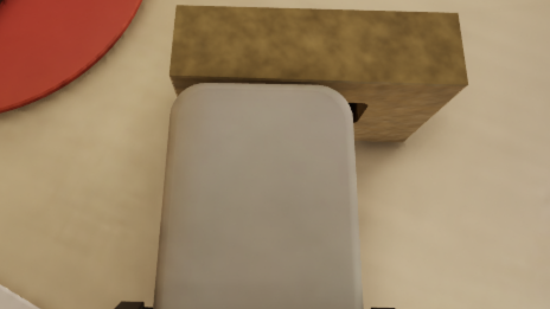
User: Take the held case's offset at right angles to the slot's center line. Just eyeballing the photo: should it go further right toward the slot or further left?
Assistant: It should go further right.
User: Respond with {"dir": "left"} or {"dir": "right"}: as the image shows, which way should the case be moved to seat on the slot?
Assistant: {"dir": "right"}
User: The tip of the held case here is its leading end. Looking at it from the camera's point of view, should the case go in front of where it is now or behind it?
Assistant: behind
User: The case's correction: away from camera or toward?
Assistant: Away from the camera.
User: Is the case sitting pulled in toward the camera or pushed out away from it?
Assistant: Pulled in toward the camera, 26.8 mm.
